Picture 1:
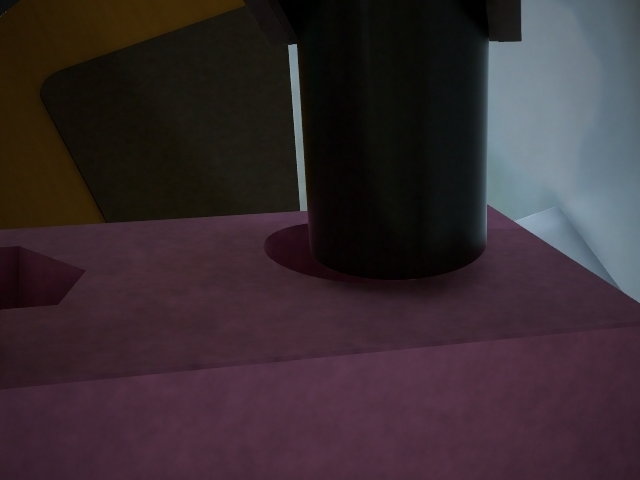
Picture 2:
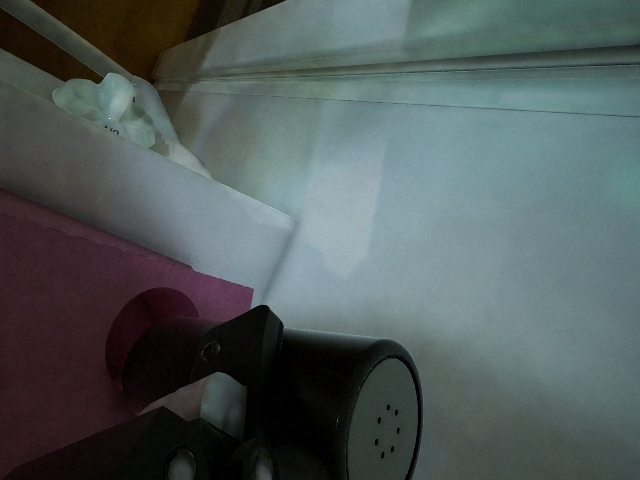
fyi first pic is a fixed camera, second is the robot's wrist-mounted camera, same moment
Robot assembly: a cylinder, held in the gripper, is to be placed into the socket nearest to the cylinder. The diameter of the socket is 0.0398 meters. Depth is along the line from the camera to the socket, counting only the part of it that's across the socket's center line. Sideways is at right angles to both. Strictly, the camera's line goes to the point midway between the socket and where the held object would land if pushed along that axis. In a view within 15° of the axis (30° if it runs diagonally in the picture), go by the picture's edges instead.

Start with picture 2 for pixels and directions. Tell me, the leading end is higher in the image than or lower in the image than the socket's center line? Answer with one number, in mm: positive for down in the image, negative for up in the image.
8.0

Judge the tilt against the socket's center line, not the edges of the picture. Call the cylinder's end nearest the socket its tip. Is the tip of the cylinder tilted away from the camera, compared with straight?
Yes

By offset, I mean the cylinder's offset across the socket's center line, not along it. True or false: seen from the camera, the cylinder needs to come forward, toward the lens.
True

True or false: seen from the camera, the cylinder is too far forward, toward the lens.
False

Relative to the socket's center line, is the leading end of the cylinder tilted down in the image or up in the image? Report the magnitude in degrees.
Up, 2°

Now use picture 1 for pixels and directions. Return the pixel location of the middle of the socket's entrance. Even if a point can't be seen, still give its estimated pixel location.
(354, 250)

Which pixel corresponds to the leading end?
(397, 244)

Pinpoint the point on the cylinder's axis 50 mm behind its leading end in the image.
(392, 16)

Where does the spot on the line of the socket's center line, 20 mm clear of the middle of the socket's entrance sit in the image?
(361, 163)

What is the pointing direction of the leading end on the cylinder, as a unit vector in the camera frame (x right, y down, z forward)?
[0.04, 0.92, 0.39]

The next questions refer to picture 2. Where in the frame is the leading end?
(173, 367)

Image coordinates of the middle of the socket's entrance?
(159, 341)

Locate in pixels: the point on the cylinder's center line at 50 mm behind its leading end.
(265, 394)

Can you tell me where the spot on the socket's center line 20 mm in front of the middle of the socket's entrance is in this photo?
(195, 347)

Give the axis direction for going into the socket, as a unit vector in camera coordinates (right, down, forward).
[-0.85, 0.03, 0.53]

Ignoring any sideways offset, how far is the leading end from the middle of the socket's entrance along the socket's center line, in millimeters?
4.1 mm

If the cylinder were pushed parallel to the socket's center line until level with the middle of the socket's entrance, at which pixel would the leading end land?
(167, 365)

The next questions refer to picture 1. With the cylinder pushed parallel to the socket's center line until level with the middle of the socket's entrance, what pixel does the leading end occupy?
(396, 262)
